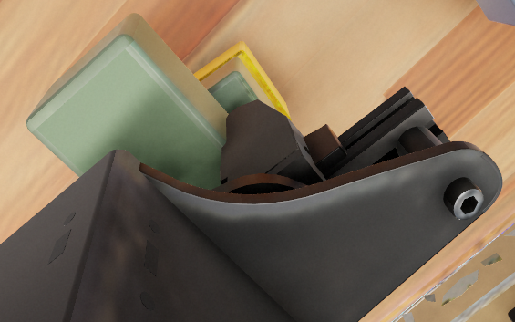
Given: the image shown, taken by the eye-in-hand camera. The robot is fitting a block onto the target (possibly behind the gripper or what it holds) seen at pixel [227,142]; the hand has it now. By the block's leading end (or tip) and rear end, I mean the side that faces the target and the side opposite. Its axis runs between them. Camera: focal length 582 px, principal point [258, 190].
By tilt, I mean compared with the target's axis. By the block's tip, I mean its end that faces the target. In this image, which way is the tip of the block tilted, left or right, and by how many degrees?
Left, 5 degrees
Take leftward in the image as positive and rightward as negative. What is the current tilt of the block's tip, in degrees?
5°
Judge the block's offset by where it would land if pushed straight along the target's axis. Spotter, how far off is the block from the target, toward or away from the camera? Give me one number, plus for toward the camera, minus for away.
-6.6 mm
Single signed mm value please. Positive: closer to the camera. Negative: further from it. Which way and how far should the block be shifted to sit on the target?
6.6
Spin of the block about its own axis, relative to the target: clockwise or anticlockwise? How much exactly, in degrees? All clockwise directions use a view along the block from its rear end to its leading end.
0°
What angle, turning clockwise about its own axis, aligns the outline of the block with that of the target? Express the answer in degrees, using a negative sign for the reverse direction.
0
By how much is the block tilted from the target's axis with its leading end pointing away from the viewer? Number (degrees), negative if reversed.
-5
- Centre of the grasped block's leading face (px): [208, 171]
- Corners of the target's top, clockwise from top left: [153, 135], [233, 68], [300, 148], [221, 210]
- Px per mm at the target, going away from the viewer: 3.4
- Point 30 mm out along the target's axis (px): [224, 178]
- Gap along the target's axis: 8.1 mm
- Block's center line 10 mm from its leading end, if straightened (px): [206, 184]
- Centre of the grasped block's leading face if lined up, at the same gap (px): [226, 150]
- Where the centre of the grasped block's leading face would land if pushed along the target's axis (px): [210, 162]
